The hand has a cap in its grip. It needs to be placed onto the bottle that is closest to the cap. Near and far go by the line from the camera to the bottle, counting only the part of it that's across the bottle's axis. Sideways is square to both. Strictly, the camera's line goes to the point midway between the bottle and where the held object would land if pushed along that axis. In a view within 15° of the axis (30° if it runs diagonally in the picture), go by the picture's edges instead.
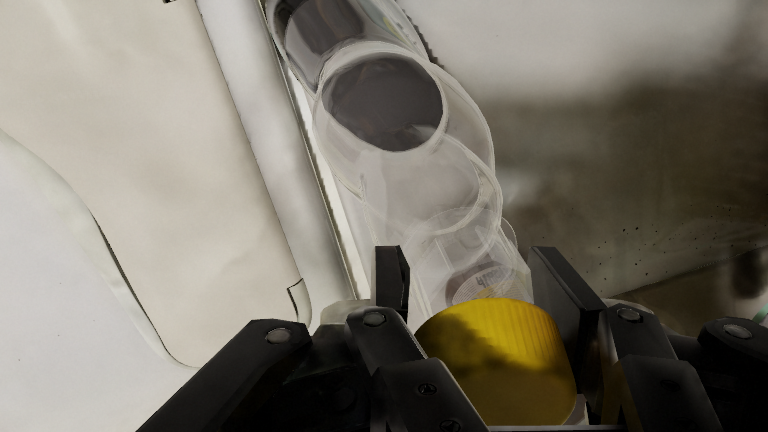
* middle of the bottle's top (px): [480, 303]
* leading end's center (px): [483, 348]
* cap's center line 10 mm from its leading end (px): [491, 385]
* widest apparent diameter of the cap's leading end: 153 px
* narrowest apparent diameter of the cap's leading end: 94 px
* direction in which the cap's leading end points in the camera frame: [-0.05, -0.64, 0.77]
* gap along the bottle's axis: 14.0 mm
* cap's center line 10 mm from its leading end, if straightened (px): [498, 380]
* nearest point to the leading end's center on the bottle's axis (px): [500, 343]
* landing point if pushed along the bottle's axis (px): [464, 308]
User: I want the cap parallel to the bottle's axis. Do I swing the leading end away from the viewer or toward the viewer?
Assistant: away
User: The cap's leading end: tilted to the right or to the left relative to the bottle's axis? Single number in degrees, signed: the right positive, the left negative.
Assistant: 11
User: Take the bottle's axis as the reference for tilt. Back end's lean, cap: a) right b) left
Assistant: b
